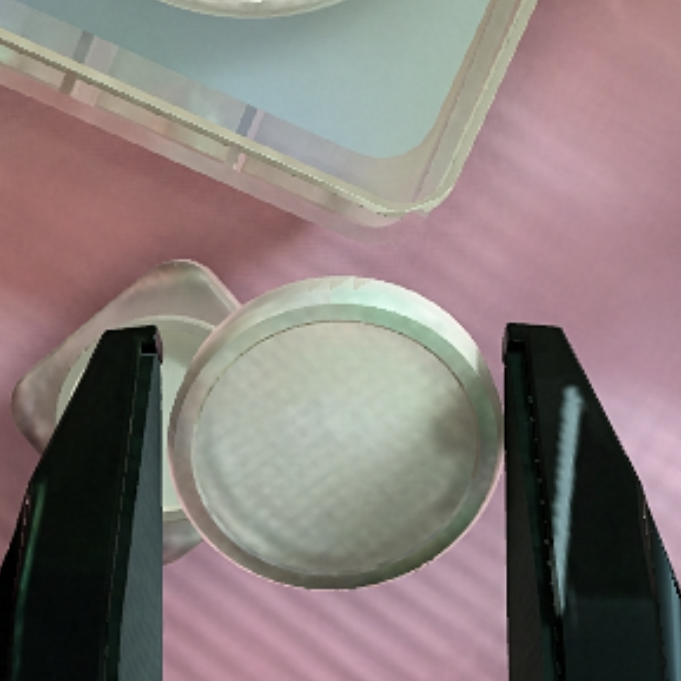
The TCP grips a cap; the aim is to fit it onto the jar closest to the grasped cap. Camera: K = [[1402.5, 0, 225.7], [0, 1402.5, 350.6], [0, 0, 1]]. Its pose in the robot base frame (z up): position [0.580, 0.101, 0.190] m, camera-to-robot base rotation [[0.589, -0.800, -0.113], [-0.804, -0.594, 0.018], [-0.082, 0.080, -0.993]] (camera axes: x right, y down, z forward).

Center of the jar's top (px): (159, 420)
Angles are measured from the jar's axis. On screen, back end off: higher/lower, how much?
Lower, 14.3°
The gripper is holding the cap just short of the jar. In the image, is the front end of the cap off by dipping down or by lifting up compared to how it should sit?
up
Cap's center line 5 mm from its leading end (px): (335, 445)
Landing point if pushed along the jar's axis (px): (336, 390)
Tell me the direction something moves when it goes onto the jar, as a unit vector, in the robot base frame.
[0.00, 0.00, -1.00]
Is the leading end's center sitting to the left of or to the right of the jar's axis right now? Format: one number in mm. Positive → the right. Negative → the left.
21
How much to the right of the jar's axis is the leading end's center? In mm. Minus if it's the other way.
21
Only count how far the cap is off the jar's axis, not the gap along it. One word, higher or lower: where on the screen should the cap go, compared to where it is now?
lower
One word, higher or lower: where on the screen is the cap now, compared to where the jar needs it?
higher
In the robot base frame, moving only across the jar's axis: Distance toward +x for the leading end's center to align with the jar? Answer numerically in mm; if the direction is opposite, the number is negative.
-15
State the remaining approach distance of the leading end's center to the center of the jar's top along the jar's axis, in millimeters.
Can't tell exactly when looking along the axis: probably 22 to 40 mm. A look from the side would settle it.
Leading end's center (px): (335, 425)
